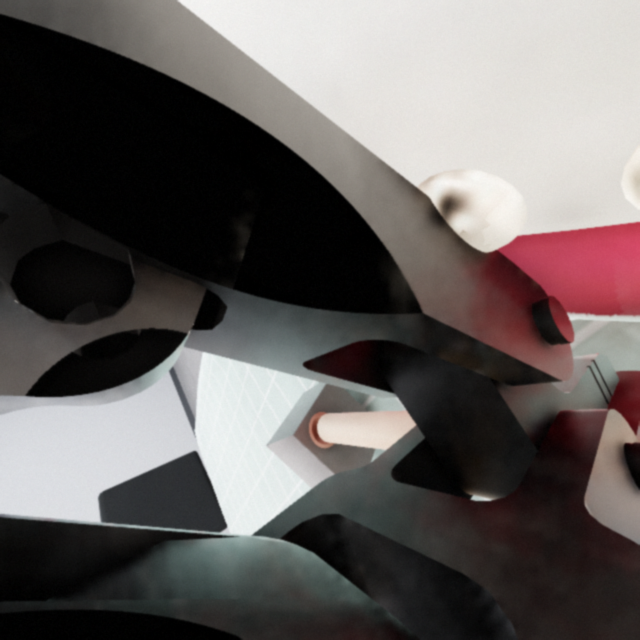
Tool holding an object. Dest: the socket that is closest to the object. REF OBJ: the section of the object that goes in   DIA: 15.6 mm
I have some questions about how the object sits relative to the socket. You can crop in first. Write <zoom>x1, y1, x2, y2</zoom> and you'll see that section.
<zoom>290, 380, 400, 490</zoom>
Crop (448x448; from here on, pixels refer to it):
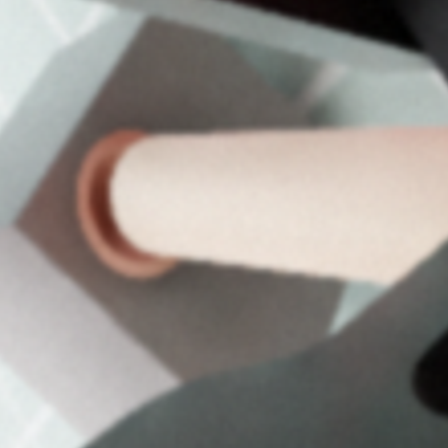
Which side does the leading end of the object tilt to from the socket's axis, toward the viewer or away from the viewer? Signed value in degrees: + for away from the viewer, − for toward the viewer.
4
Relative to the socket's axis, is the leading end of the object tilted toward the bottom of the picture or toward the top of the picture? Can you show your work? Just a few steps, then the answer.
Leading end at (148, 193)
30 mm back along its center line: (277, 198)
If it were straight, that would be at (276, 146)
The difference has a component of 49.5 px toward the bottom of the picture
At about 8.72 px/mm, that's 49.5 / 8.72 = 5.7 mm
Its back end leans asin(5.7 / 30) = 11° that way, so its leading end points toward the top of the picture
Answer: up
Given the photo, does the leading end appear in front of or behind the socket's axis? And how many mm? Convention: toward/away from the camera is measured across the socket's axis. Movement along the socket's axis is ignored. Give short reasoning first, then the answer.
Leading end at (148, 193), socket at (137, 201)
Gap along the axis ≈ 7.3 mm
Pushed straight in, it lands at (121, 203)
Its miss has a component of 14.9 px toward the viewer
Scale that way ≈ 5.56 px/mm
Offset = 14.9 / 5.56 = 2.7 mm
Answer: in front, 2.7 mm
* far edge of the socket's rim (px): (179, 186)
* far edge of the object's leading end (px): (187, 179)
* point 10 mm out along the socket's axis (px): (173, 188)
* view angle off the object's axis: 32°
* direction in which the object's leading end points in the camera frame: [-0.51, 0.31, 0.80]
